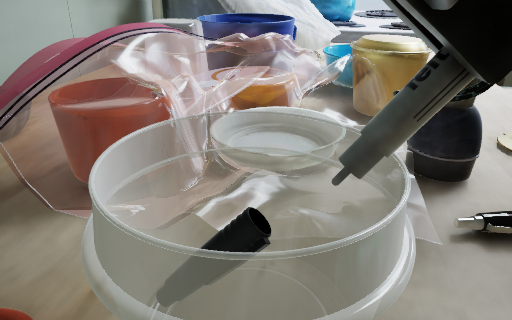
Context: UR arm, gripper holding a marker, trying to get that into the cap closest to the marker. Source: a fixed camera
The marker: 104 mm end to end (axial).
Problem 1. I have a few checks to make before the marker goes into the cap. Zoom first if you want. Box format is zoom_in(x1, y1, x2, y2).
zoom_in(220, 40, 460, 280)
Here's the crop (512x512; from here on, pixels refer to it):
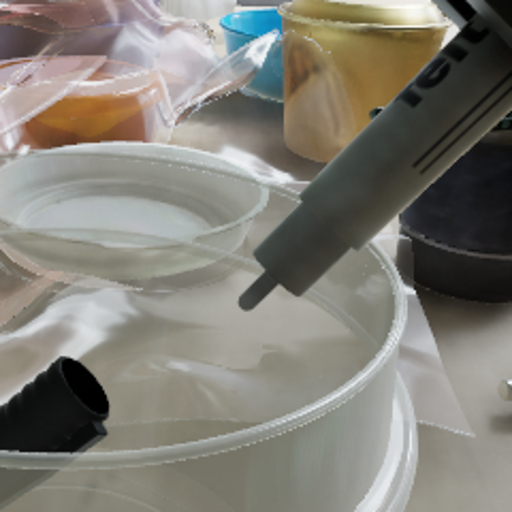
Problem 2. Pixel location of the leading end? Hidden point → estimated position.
[240, 308]
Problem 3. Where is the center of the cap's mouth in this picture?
[85, 386]
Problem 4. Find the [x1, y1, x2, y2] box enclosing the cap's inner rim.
[61, 358, 108, 414]
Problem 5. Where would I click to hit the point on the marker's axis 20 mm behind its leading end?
[345, 206]
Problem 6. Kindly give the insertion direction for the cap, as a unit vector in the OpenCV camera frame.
[-0.72, 0.63, 0.29]
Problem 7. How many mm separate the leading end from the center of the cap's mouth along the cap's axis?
28.4 mm
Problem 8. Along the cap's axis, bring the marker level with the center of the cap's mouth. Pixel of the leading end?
[94, 422]
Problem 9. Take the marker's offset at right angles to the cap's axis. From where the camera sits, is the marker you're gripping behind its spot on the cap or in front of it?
In front
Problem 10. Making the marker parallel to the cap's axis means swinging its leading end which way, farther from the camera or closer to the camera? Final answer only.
Closer
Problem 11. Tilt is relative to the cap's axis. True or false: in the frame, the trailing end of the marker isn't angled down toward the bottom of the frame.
True
